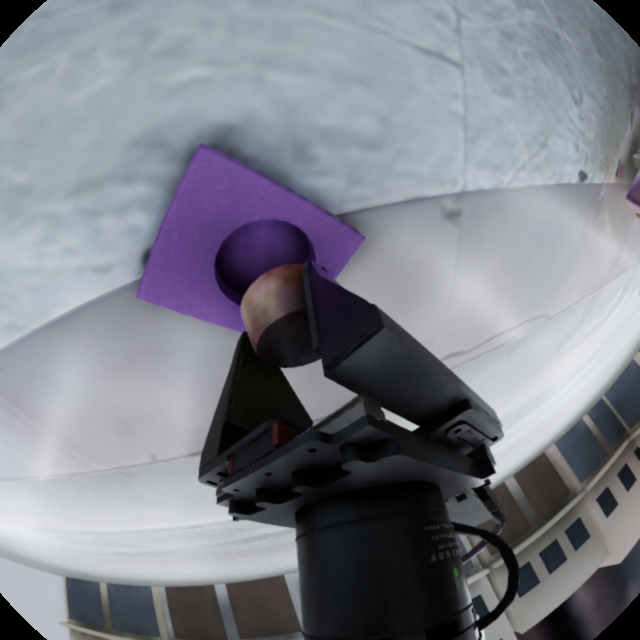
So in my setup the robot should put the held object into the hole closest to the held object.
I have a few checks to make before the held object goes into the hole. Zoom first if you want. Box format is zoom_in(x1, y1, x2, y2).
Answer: zoom_in(110, 140, 350, 380)
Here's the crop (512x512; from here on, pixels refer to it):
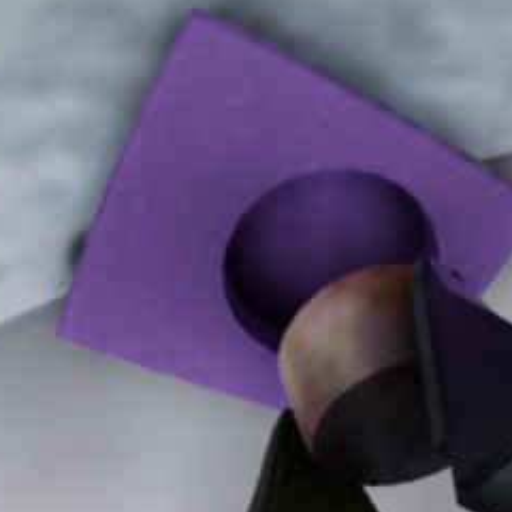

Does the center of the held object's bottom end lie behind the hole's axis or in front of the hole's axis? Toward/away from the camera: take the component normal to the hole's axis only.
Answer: Behind

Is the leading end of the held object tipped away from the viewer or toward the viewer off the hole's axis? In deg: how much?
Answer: Toward, 10°

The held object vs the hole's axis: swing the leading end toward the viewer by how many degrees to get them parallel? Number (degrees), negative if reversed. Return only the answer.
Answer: -10

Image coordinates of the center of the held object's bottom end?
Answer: (379, 342)

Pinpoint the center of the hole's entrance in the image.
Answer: (332, 272)

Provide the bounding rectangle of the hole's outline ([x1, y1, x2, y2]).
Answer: [221, 167, 439, 362]

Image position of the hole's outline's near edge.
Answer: (299, 173)

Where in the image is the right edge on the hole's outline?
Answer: (437, 238)

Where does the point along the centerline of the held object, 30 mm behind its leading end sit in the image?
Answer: (411, 428)

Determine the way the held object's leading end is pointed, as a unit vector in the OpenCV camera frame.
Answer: [-0.32, -0.72, 0.61]

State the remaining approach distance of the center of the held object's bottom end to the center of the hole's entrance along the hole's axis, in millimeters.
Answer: 9.6 mm

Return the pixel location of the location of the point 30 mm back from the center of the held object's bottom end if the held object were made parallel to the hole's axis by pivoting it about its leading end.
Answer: (406, 415)

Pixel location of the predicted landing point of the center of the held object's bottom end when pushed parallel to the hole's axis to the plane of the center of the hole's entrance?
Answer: (372, 323)
